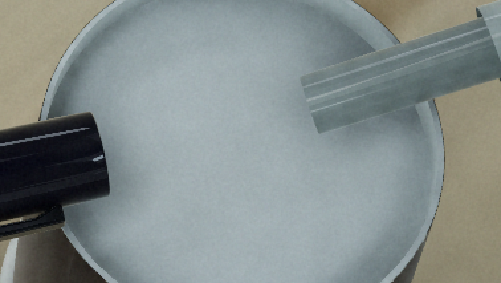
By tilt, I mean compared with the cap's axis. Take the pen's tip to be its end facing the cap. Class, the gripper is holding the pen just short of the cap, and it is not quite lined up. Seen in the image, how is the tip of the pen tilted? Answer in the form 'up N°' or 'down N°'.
down 5°
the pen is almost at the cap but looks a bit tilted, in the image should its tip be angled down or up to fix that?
its tip should be angled up.
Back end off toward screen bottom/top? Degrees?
Toward screen top, 5°
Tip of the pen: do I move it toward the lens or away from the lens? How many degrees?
Toward the lens, 17°
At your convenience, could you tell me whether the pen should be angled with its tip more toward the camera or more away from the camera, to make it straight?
Toward
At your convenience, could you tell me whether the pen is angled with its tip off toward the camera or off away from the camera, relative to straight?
Away
